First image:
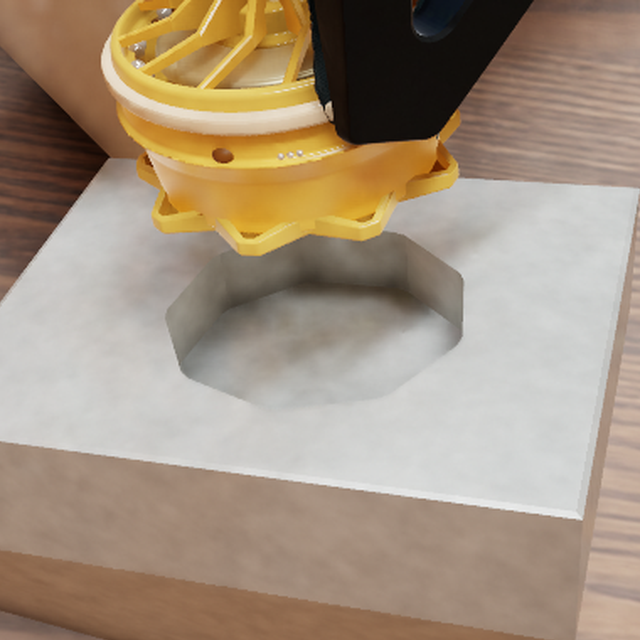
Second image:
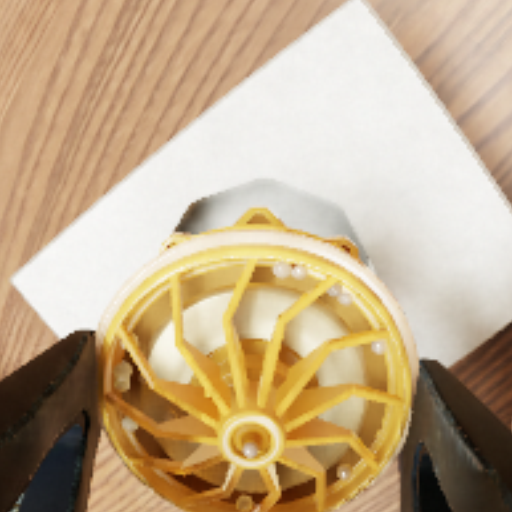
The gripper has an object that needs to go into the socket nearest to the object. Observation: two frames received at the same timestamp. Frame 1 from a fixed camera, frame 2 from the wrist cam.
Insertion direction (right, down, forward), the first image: [0.12, 0.75, 0.65]
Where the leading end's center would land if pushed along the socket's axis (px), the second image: (261, 289)
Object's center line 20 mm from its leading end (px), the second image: (252, 388)
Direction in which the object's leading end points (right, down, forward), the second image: [0.00, -0.17, 0.99]
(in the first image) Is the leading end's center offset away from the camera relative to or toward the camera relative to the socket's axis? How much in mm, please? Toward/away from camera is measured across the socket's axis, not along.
0.3 mm toward
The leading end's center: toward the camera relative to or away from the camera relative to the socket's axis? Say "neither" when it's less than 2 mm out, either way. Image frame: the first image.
neither
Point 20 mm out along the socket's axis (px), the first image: (303, 208)
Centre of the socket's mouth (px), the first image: (315, 309)
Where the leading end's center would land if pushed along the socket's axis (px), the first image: (317, 310)
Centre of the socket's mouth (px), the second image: (263, 289)
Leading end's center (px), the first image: (299, 162)
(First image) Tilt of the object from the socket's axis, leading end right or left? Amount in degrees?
2.3° right
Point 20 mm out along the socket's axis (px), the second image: (261, 323)
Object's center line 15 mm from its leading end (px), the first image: (285, 74)
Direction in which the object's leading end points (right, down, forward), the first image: [0.16, 0.73, 0.67]
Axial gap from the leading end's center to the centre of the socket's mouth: 28.6 mm
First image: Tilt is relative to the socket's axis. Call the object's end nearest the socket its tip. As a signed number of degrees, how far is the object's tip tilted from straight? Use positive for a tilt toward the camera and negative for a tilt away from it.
-1.6°
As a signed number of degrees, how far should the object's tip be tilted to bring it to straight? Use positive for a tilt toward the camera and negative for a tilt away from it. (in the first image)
+1.6°
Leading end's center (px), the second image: (257, 341)
